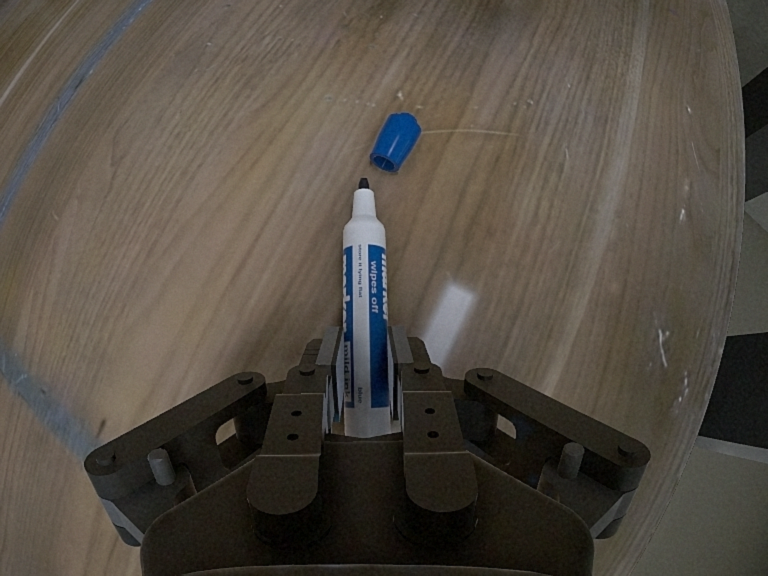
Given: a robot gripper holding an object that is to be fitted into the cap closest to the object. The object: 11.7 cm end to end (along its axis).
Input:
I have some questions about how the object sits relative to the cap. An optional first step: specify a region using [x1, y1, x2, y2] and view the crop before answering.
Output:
[310, 130, 420, 240]
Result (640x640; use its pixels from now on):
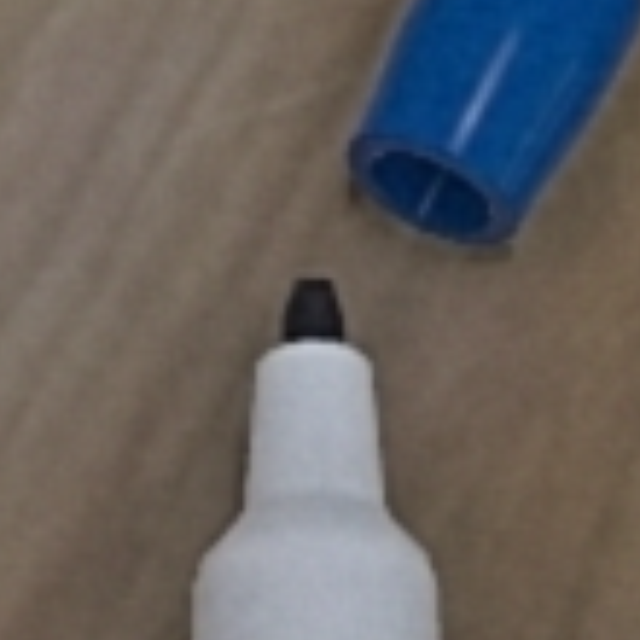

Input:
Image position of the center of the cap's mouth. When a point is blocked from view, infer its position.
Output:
(430, 193)

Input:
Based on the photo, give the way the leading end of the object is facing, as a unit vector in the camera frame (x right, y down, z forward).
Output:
[-0.02, -0.97, 0.22]

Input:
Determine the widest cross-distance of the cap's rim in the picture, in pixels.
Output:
133 px

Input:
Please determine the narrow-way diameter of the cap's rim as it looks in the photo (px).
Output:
56 px

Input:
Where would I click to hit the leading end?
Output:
(306, 271)

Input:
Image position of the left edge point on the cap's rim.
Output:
(371, 162)

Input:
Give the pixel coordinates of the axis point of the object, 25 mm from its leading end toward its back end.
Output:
(307, 564)

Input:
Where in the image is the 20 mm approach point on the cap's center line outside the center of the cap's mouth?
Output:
(320, 401)

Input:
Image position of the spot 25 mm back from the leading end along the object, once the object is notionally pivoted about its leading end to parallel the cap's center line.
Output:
(162, 543)

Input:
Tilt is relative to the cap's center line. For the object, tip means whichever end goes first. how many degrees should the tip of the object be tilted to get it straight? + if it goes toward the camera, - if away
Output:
+10.0°

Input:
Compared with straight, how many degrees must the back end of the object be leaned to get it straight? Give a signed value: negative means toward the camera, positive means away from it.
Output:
+10.0°

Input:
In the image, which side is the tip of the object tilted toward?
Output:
Left

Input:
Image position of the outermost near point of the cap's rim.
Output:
(445, 168)

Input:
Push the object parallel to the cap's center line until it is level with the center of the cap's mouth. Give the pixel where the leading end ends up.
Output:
(364, 165)

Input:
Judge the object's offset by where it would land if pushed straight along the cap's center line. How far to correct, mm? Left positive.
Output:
-5.7 mm

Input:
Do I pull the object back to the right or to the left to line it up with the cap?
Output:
right
